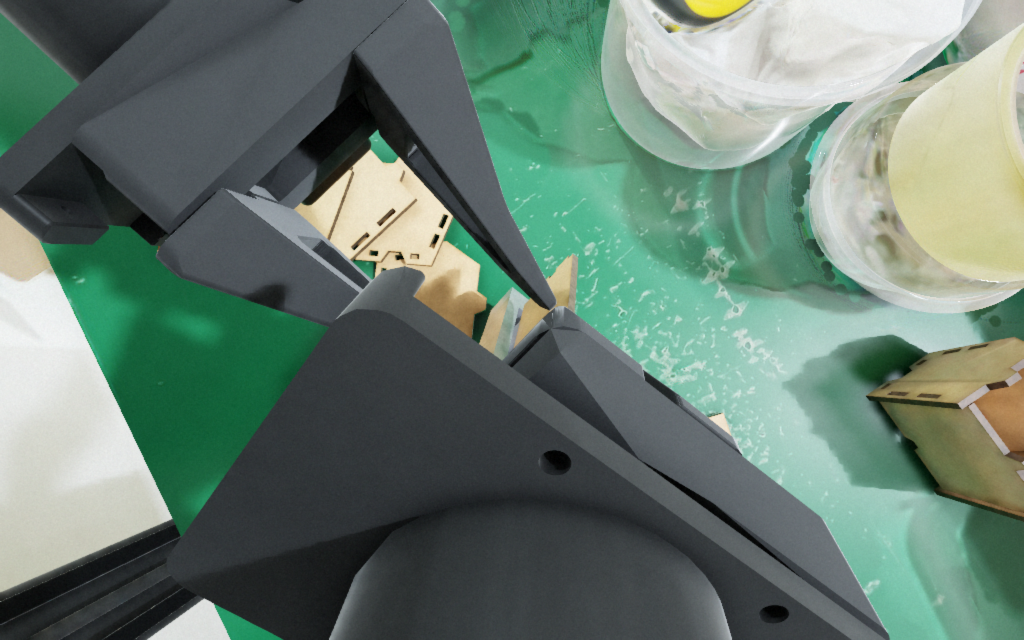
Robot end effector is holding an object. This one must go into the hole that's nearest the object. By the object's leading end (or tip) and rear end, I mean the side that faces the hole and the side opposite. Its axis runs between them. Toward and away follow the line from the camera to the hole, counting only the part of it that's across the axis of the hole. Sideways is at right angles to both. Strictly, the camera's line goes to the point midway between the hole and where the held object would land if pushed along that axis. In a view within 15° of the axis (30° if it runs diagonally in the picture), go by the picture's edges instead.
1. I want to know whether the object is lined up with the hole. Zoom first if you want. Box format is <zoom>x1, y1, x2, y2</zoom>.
<zoom>400, 210, 650, 460</zoom>
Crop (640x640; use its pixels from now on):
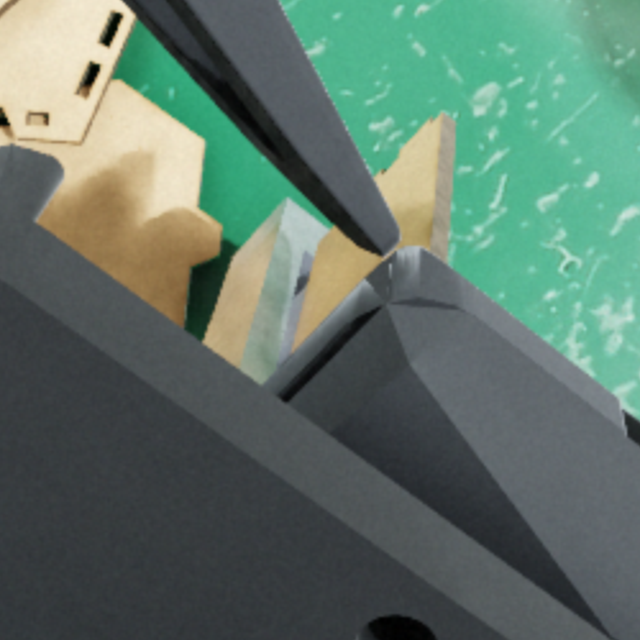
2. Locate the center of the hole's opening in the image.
(295,343)
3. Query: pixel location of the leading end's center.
(304,334)
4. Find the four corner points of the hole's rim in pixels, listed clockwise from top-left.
(304,249), (325,265), (284,466), (257,446)
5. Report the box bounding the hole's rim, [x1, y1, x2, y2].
[257, 249, 325, 466]
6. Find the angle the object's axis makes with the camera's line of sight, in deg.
60 degrees
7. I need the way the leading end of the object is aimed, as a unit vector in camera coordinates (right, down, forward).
[-0.61, 0.64, 0.48]
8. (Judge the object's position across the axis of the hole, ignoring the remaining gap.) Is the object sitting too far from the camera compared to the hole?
No
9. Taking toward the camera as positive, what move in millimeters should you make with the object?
-7 mm
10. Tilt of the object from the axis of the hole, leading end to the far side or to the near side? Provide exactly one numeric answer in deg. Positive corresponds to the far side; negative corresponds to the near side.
+3
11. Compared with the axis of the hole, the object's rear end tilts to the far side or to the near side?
near side
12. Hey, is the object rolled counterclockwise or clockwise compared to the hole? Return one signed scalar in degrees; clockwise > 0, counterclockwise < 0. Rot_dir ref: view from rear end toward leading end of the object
-1
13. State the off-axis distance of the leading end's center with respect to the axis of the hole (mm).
7 mm
